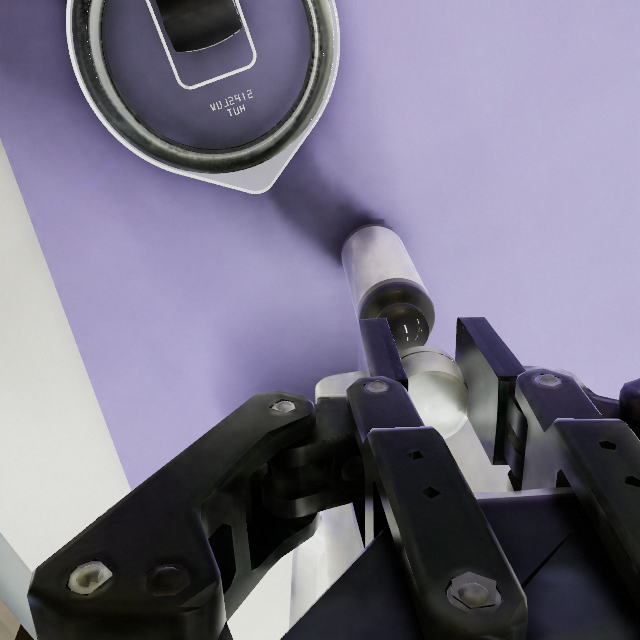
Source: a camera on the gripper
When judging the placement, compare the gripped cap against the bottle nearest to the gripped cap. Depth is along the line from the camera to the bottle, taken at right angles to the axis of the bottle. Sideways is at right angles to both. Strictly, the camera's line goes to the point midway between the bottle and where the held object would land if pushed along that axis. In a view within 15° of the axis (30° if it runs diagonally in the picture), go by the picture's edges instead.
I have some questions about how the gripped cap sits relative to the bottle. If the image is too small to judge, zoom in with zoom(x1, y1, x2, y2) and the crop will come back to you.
zoom(310, 270, 480, 440)
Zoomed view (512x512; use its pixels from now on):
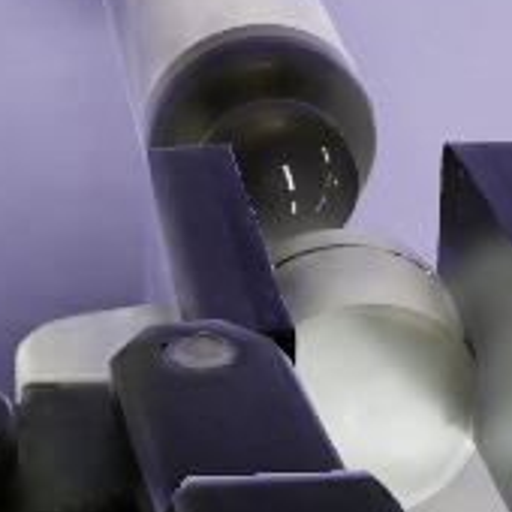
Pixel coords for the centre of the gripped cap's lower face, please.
[331, 337]
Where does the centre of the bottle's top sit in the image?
[278, 192]
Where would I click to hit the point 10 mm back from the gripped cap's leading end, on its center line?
[353, 394]
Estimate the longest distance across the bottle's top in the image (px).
165 px
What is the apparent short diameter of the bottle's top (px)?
141 px
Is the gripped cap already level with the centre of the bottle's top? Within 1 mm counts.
No
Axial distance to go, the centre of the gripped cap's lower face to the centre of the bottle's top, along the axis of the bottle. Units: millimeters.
24 mm
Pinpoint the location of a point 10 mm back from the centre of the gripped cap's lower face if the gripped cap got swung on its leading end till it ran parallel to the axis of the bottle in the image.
[355, 401]
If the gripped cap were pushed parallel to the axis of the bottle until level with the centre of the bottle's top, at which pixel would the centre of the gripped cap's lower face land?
[283, 206]
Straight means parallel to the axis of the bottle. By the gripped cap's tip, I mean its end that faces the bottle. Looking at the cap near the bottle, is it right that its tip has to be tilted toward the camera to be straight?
Yes
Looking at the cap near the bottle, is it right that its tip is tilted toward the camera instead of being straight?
No
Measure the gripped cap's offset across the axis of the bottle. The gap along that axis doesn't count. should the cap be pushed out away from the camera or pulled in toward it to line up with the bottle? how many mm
pulled in toward the camera, 2 mm
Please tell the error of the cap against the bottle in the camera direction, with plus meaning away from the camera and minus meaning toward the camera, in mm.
+2 mm
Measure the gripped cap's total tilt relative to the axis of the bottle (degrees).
4 degrees
